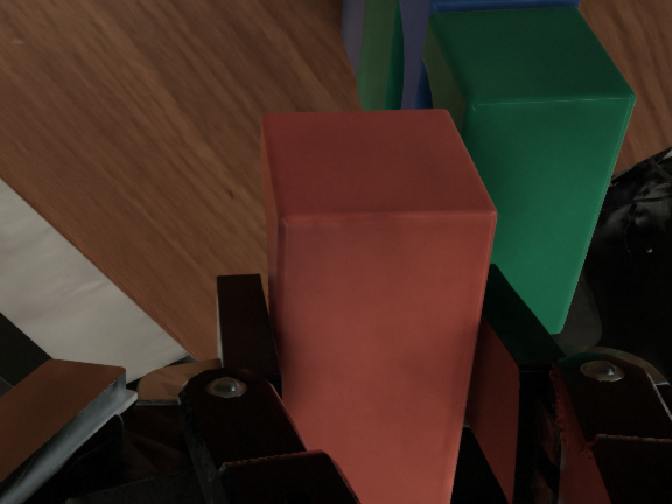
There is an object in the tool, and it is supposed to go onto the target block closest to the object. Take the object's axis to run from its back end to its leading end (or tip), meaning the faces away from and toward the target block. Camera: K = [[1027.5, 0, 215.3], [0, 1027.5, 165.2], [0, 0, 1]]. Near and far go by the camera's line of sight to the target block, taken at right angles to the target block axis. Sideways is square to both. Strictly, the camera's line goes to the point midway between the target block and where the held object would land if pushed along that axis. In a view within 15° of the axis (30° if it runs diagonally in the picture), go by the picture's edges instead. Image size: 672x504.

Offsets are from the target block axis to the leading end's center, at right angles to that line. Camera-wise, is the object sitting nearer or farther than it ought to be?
nearer
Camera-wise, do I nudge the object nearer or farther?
farther
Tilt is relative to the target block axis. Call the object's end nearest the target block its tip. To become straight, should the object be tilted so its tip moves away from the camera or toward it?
It should be tilted so its tip moves toward the camera.
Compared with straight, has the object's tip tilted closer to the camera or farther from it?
Farther from the camera.
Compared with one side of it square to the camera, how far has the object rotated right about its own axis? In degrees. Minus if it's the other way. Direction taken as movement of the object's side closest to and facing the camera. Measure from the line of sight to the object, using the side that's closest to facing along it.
14
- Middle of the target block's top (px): (521, 232)
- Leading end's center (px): (344, 262)
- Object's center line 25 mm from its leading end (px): (367, 363)
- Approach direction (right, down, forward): [-0.09, -0.63, 0.77]
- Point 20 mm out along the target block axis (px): (559, 314)
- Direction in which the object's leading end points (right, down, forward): [-0.04, -0.52, 0.85]
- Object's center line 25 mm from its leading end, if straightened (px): (374, 378)
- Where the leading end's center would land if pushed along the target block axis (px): (334, 227)
